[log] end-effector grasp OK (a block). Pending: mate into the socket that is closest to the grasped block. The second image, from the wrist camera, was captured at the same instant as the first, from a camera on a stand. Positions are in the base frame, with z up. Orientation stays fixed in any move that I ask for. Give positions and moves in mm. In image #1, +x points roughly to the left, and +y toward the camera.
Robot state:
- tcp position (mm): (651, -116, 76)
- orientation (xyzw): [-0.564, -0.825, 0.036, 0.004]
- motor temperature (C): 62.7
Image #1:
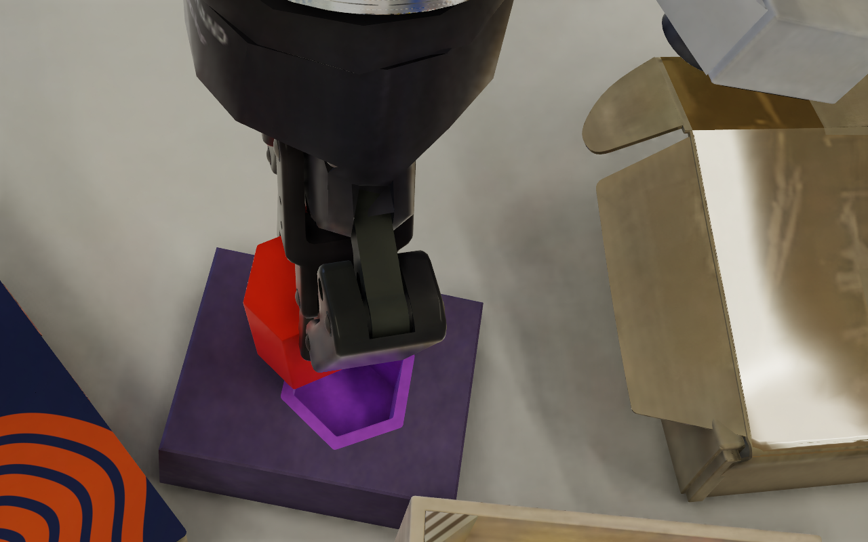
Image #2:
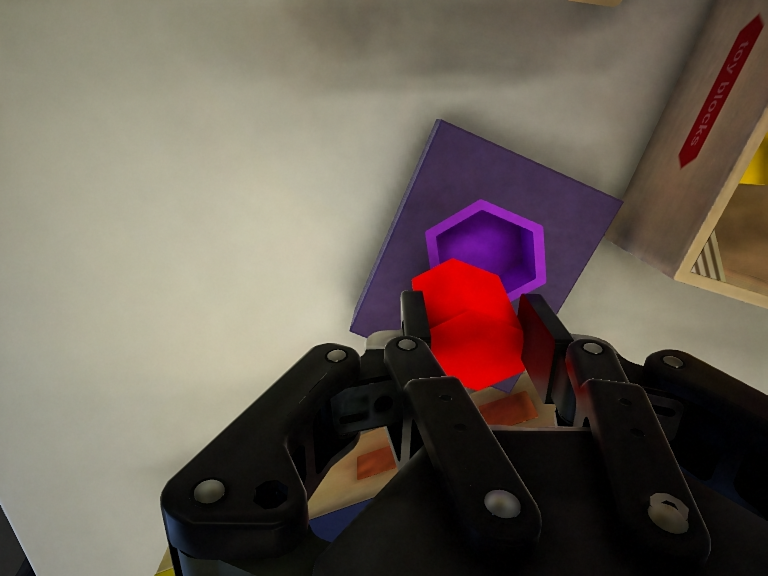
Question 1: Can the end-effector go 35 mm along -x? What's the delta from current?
(-35, 0, 0)
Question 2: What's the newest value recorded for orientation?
[-0.564, -0.825, 0.036, 0.004]
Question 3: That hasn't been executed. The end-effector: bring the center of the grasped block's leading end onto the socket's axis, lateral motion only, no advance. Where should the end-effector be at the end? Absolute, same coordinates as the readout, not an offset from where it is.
(634, -109, 76)
